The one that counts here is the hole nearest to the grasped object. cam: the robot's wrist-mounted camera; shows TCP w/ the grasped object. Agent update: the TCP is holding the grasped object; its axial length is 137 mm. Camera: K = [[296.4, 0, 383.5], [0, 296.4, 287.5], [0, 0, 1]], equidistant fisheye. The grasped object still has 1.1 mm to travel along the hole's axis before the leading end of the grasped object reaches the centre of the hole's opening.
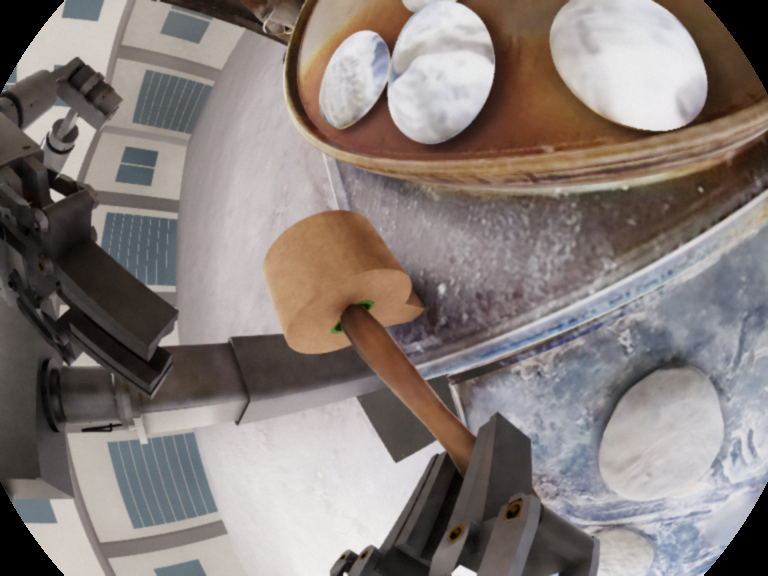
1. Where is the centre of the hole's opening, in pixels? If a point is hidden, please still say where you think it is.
(352, 317)
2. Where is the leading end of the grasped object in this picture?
(345, 309)
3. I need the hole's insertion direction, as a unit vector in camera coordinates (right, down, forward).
[-0.47, -0.75, 0.46]
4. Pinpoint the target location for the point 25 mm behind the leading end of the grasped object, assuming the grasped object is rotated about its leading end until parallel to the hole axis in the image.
(367, 350)
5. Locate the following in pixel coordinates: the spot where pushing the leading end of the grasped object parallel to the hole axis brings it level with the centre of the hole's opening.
(344, 307)
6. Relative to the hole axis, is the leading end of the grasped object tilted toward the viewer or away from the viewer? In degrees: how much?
3° toward
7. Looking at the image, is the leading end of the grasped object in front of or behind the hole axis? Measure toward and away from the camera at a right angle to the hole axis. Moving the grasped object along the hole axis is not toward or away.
in front
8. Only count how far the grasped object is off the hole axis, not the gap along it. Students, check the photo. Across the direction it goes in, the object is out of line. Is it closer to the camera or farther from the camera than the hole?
Closer
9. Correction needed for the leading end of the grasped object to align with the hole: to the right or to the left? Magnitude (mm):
1.1 mm right
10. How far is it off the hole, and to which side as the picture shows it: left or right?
1.1 mm to the left
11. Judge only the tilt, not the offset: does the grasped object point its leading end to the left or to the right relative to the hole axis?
left
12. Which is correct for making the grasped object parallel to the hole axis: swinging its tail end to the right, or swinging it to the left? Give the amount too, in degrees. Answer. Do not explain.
10° left
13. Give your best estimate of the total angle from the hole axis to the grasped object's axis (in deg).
11
